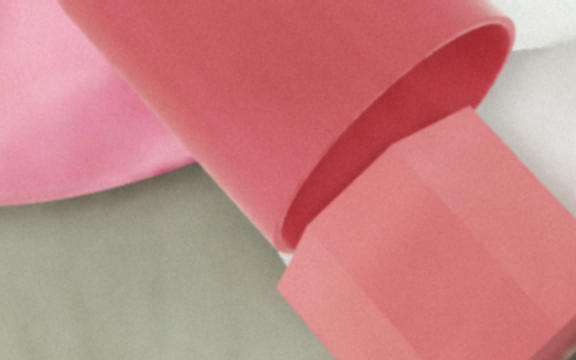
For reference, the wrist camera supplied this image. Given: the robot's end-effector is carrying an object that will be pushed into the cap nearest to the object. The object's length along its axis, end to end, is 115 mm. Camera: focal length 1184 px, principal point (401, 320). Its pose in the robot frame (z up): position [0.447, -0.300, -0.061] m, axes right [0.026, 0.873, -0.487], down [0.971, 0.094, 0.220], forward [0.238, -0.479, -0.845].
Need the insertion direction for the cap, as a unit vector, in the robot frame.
[-0.68, -0.73, 0.04]
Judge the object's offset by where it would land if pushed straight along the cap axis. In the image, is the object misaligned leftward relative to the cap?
Yes
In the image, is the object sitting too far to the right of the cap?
No
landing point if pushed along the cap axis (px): (357, 177)
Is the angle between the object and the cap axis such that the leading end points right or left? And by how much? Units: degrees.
2° right
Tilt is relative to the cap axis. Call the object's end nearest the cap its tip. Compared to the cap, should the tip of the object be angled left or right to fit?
Left.
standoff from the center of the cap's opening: 4 mm
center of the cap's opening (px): (397, 141)
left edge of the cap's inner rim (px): (288, 248)
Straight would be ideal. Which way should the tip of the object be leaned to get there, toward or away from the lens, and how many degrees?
Toward the lens, 3°
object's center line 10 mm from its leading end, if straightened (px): (451, 276)
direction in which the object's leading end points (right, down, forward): [-0.64, -0.74, 0.21]
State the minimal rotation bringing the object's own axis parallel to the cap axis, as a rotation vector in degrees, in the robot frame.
[-3, 3, 0]
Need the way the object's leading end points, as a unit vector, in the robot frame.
[-0.68, -0.73, -0.02]
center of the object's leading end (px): (385, 206)
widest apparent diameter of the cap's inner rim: 309 px
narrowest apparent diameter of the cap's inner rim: 80 px
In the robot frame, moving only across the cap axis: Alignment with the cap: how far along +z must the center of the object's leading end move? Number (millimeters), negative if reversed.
-3
